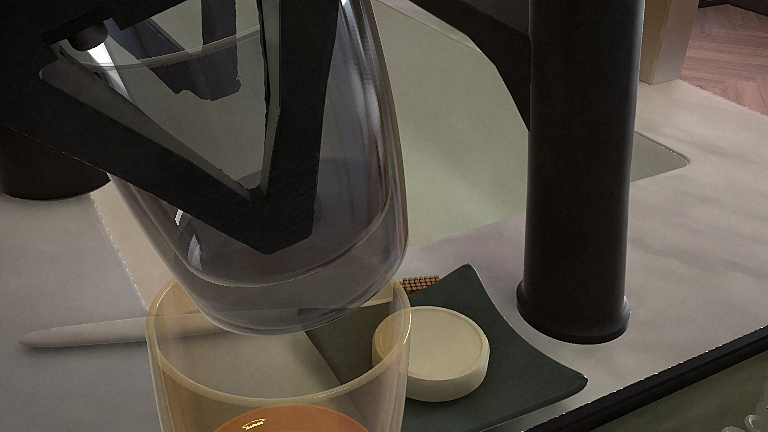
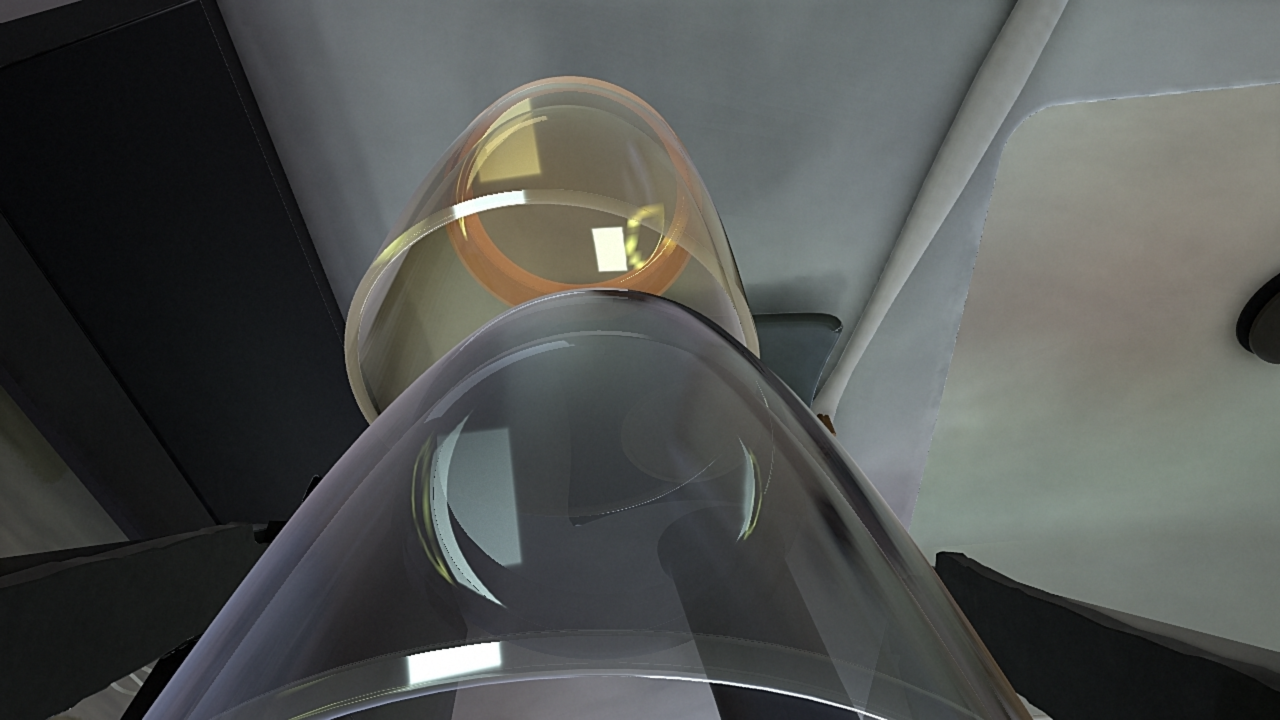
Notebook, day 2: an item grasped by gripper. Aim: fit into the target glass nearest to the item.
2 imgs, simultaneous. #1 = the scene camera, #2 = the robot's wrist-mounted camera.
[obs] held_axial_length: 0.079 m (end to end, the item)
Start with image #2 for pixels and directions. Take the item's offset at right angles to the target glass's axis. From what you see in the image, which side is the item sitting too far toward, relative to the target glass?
The right
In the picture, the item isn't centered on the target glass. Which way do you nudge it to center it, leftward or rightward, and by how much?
Leftward, 9 mm
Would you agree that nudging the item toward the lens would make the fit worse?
No
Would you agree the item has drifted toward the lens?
No
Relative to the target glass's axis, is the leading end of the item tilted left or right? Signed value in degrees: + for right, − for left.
1
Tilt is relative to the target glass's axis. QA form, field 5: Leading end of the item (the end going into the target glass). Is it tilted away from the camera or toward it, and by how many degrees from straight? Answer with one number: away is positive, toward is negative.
16°
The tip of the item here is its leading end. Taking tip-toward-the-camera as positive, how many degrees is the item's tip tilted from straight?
-16 degrees
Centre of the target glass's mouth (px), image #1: (280, 309)
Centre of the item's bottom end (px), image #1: (301, 257)
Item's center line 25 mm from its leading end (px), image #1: (274, 185)
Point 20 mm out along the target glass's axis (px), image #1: (278, 247)
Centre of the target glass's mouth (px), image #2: (556, 384)
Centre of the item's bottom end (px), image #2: (602, 459)
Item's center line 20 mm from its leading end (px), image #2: (601, 529)
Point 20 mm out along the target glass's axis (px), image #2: (547, 468)
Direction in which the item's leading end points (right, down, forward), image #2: [-0.04, -0.36, 0.93]
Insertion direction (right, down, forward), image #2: [-0.03, -0.60, 0.80]
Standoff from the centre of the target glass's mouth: 1.0 cm
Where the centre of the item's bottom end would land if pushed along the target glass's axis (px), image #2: (603, 421)
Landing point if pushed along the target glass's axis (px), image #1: (301, 285)
